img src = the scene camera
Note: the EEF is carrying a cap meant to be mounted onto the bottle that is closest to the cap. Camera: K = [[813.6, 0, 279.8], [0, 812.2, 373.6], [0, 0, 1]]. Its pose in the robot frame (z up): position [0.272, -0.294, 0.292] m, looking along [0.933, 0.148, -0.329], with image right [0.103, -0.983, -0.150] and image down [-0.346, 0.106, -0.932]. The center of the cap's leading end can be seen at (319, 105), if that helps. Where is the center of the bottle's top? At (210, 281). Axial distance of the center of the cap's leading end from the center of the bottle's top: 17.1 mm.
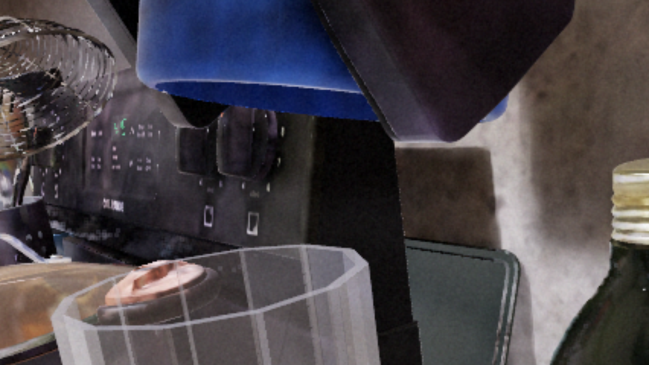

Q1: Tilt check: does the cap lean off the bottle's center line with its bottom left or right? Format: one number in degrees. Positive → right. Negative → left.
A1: -14
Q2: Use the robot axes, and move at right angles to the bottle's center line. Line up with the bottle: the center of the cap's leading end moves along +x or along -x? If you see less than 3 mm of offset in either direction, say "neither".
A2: -x
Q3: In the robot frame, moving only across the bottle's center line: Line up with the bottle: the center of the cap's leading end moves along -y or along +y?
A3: +y
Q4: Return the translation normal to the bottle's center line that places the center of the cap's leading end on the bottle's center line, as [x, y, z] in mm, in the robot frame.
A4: [-8.8, 14.5, 0.0]
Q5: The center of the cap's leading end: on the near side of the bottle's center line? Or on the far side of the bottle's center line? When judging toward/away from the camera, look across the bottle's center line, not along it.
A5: far side
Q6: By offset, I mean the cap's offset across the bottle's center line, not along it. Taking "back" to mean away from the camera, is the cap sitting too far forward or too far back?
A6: too far back
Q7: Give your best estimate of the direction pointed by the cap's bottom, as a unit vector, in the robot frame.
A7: [-0.12, 0.24, -0.96]
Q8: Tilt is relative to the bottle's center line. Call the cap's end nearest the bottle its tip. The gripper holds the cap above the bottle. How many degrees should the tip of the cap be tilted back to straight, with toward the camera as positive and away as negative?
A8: -5°
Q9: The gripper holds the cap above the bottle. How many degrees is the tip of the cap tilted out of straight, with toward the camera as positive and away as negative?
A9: +5°
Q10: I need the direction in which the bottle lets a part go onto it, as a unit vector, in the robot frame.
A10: [0.00, 0.00, -1.00]
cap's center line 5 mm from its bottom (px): (324, 59)
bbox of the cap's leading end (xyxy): [136, 78, 503, 125]
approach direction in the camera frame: [0.15, 0.93, 0.33]
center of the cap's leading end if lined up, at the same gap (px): (181, 128)
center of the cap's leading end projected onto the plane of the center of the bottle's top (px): (337, 250)
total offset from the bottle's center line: 16.9 mm
